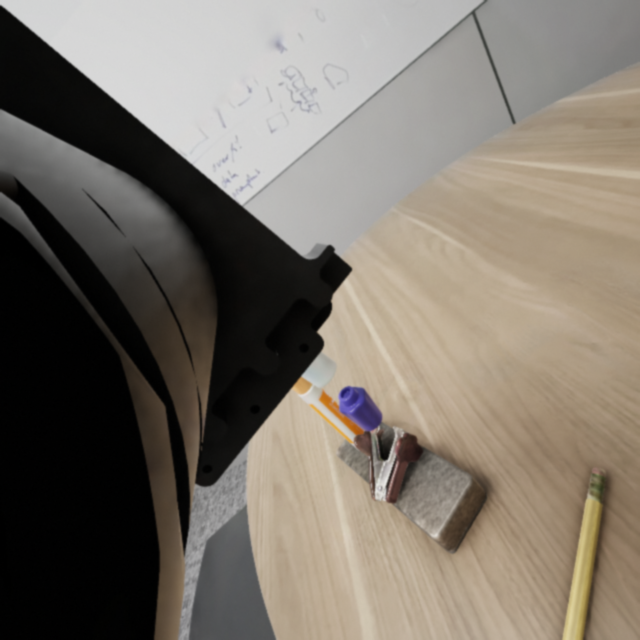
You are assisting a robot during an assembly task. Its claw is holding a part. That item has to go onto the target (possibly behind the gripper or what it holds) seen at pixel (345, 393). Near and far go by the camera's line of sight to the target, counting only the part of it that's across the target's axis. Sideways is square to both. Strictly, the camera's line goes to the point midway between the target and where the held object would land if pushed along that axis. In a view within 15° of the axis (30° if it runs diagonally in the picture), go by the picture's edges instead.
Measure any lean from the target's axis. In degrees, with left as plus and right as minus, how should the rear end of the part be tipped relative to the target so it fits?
-10°

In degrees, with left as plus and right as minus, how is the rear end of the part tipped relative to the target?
+10°

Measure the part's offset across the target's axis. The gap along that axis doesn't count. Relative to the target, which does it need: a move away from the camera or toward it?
toward

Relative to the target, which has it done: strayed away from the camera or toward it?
away
